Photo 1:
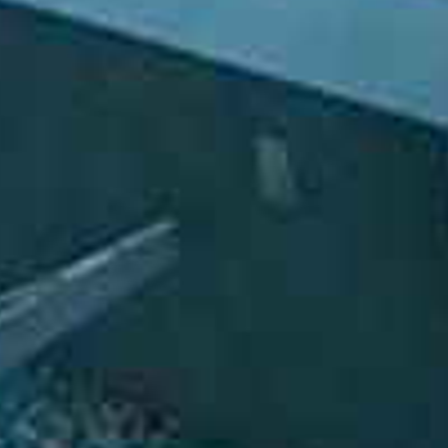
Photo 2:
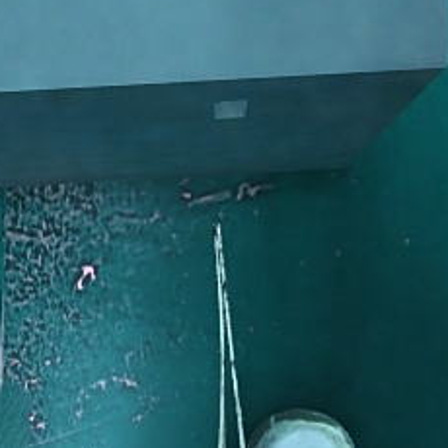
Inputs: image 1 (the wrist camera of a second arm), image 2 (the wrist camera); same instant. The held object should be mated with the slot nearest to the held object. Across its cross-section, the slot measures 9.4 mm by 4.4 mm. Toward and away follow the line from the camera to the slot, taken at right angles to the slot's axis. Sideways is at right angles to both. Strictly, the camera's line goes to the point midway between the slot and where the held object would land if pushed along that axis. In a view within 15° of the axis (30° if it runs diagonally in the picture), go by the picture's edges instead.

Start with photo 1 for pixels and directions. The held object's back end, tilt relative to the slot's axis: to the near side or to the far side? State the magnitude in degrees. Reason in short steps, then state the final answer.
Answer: If it were straight, the held object would be seen about 56° from end-on
It's seen about 46° from end-on
Its back end leans 56 - 46 = 10° to the near side, so its leading end points to the far side
So: near side, 10 degrees
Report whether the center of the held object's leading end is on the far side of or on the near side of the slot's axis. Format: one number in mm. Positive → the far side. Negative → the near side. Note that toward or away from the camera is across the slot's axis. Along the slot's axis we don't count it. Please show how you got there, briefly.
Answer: Photo 1: leading end at [171, 240], slot at [274, 169]
Photo 2: leading end at [217, 228], slot at [230, 109]
Let g be the gap along the axis, d the offset away from photo 1's camera, and s the offset downward in photo 1
s ≈ -2.8 mm
In photo 1 it looks 16.4 mm out along the axis: 0.8 g + 0.6 d = 16.4
In photo 2 it looks -3.4 mm across the axis (right is positive): -0.69 d + 0.72 s = -3.4
Solving: g = 19.0 mm, d = 2.0 mm
So: 2.0
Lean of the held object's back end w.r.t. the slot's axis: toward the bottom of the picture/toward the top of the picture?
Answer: up
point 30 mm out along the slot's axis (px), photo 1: [142, 298]
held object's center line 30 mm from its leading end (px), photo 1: [21, 326]
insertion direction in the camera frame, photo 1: [0.51, -0.61, 0.61]
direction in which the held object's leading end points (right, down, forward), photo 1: [0.52, -0.40, 0.76]
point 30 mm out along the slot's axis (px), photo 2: [241, 293]
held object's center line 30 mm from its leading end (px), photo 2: [227, 407]
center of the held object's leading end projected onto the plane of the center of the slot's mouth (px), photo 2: [209, 110]
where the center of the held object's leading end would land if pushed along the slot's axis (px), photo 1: [254, 160]
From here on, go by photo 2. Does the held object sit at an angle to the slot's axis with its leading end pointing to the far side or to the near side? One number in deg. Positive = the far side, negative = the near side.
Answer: 15
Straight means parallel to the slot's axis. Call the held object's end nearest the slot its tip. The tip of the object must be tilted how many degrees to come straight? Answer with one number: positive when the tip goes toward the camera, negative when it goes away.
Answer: +15°
